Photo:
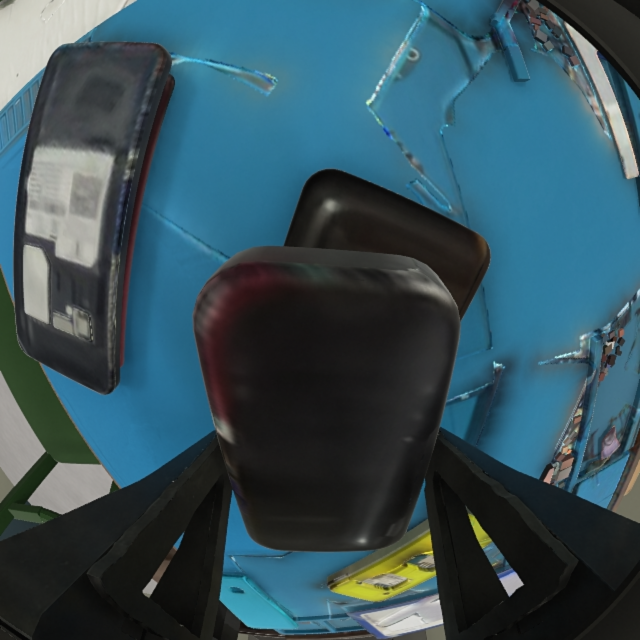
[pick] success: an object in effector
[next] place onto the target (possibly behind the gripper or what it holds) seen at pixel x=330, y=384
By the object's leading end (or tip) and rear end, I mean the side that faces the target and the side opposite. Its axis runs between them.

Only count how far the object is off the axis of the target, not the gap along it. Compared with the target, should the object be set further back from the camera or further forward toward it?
Further forward
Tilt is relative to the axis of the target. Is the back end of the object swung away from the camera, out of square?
Yes
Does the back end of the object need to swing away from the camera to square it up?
No
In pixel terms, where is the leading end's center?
[334, 437]
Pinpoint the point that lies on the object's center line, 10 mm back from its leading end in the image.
[335, 463]
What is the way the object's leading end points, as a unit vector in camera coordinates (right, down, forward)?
[0.01, -0.47, 0.88]
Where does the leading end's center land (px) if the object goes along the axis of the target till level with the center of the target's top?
[333, 402]
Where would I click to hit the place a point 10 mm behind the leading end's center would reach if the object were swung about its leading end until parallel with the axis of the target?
[334, 459]
